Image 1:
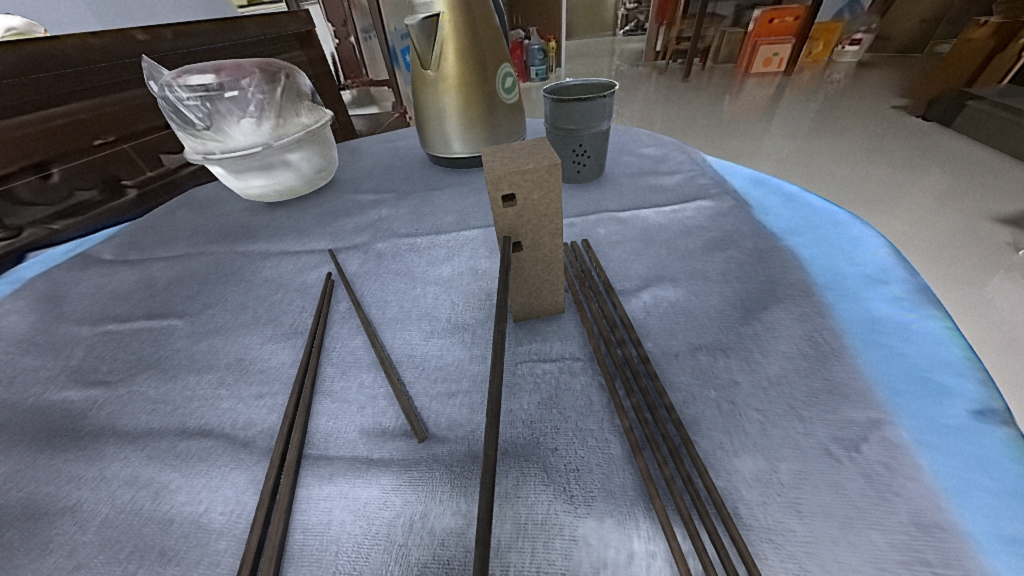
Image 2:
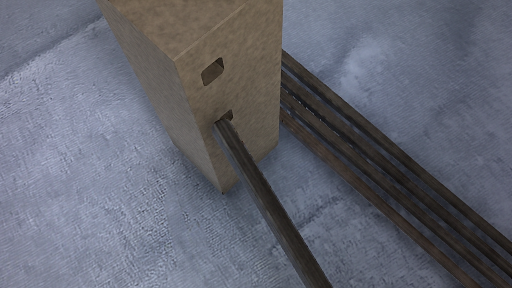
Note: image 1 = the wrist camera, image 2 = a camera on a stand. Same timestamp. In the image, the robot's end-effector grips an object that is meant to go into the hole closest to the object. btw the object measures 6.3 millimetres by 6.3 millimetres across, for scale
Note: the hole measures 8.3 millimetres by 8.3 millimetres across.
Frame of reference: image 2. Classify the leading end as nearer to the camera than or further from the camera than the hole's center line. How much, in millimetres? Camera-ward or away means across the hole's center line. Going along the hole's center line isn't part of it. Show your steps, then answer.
Image 2: leading end at x=217, y=121, hole at x=224, y=120
Image 1: leading end at x=507, y=238, hole at x=516, y=247
Let g be the gap along the axis, d the offset away from image 2's camera, and s the offset downward in image 2
s ≈ 1.9 mm
In image 2 it looks -1.3 mm out along the axis: 0.92 g + 0.4 d = -1.3
In image 1 it looks -6.3 mm out along the axis: 0.59 g + 0.8 d + 0.14 s = -6.3
Solving: g = 3.2 mm, d = -10.5 mm
So: Nearer, 10.5 mm
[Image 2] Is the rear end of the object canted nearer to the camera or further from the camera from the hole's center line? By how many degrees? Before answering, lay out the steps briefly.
If it were straight, the object would be seen about 66° from end-on
It's seen about 76° from end-on
Its rear end leans 76 - 66 = 10° further from the camera, so its leading end points nearer to the camera
So: Further, 10°
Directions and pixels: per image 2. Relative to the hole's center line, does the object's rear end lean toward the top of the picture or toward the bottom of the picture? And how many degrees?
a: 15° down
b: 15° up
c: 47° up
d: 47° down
a
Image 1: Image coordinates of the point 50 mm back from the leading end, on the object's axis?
x=501, y=311
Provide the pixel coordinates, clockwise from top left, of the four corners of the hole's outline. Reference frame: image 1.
x=508, y=242, x=521, y=240, x=523, y=251, x=510, y=253
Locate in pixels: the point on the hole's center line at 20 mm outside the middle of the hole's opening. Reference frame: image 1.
x=520, y=267
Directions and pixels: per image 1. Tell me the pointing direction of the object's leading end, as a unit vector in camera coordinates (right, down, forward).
[0.05, -0.83, 0.56]
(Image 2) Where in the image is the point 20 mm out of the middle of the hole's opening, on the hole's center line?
x=262, y=156
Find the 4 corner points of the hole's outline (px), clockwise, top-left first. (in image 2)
x=214, y=122, x=231, y=107, x=233, y=118, x=217, y=132
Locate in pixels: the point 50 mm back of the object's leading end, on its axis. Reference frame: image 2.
x=297, y=251
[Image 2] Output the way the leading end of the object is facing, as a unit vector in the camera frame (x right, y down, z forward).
[-0.52, -0.84, 0.16]
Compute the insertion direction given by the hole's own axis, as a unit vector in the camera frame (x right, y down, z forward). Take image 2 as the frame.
[-0.69, -0.65, 0.31]
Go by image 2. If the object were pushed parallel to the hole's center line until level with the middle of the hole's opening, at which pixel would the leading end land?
x=211, y=115
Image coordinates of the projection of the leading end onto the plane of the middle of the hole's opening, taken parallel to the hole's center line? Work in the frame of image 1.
x=506, y=235
